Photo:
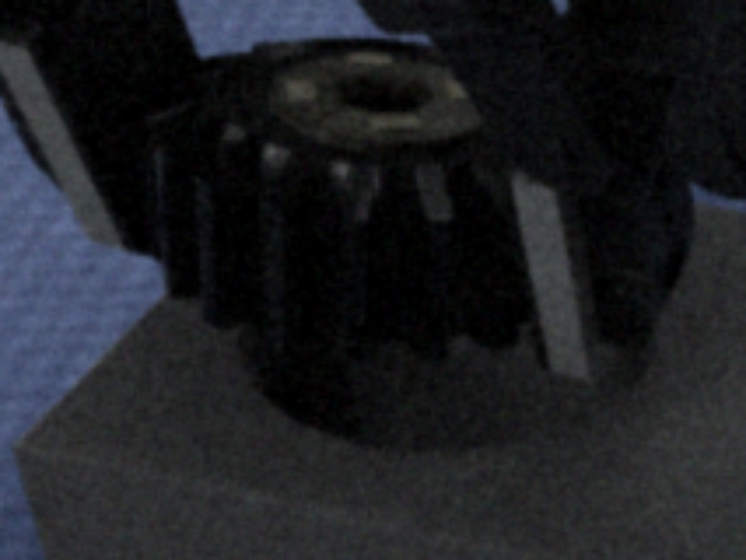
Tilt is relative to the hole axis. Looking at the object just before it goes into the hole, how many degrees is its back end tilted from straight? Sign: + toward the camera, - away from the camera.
-6°

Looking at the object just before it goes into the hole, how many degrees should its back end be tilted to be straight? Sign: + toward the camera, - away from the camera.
+6°

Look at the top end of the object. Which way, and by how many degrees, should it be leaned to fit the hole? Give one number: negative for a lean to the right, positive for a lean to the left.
+7°

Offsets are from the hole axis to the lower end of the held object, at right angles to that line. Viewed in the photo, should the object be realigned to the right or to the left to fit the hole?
Right
